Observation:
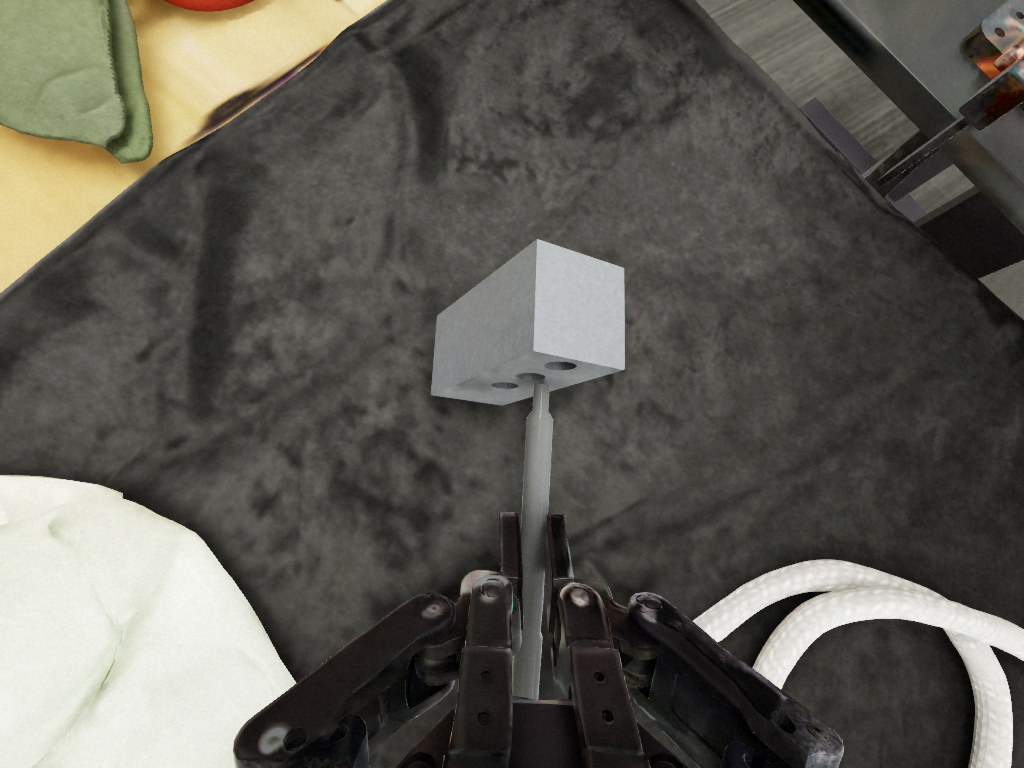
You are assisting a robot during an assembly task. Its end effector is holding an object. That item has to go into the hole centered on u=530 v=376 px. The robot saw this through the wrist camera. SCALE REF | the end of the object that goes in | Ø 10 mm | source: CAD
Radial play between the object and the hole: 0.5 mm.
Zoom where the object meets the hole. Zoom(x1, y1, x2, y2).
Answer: zoom(480, 340, 600, 460)
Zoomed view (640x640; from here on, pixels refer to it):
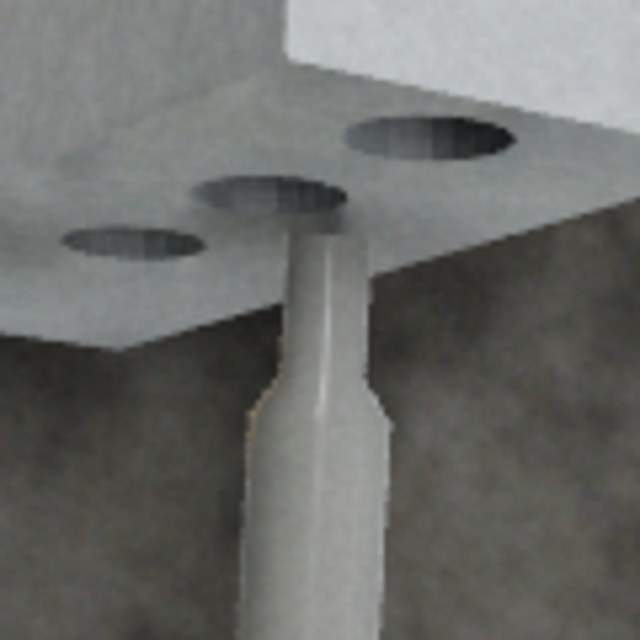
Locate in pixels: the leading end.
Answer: [329, 234]
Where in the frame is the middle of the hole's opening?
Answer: [268, 195]
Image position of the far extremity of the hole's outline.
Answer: [268, 214]
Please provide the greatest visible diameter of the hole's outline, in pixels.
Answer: 160 px
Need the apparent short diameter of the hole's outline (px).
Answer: 39 px
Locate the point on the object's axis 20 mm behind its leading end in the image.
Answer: [314, 516]
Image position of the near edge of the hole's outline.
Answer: [267, 175]
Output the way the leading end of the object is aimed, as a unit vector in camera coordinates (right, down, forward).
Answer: [0.06, -1.00, -0.01]
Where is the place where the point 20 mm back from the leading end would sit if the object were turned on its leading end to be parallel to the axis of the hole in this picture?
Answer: [321, 515]
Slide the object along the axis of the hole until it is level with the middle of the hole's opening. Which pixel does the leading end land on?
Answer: [330, 216]
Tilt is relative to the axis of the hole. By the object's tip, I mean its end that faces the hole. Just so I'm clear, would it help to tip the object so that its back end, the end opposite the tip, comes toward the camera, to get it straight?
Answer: Yes
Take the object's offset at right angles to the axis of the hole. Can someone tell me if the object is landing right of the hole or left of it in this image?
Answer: It's landing right of it.
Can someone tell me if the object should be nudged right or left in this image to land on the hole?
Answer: It should be nudged left.
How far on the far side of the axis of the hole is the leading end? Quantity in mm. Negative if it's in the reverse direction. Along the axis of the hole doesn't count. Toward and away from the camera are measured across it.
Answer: +5.7
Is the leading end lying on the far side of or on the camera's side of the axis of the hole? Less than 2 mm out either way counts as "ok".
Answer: Far side
